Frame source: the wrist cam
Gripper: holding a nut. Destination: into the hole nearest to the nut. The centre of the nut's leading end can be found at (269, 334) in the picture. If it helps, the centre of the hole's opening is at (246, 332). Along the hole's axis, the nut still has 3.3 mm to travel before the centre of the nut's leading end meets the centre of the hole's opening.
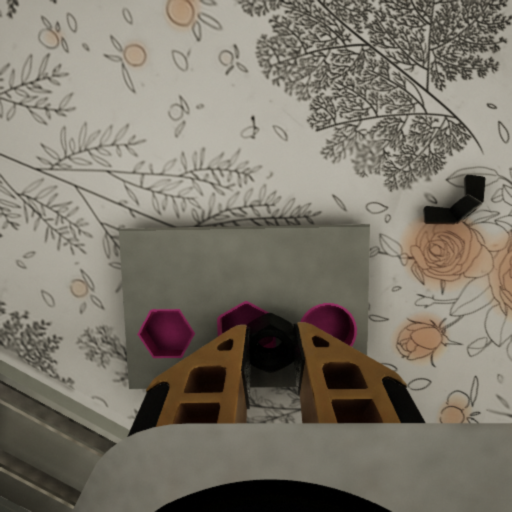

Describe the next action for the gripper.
Swing the nut's back end 11° nearer to the camera, pivoting on its leading end. Shift the nut 8.9 mm to the left. Then push it straight in.
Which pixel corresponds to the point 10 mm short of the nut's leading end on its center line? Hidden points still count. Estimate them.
(270, 349)
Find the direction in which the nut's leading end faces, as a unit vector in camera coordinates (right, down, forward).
[0.01, -0.30, 0.95]
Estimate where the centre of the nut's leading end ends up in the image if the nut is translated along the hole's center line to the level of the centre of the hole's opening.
(269, 331)
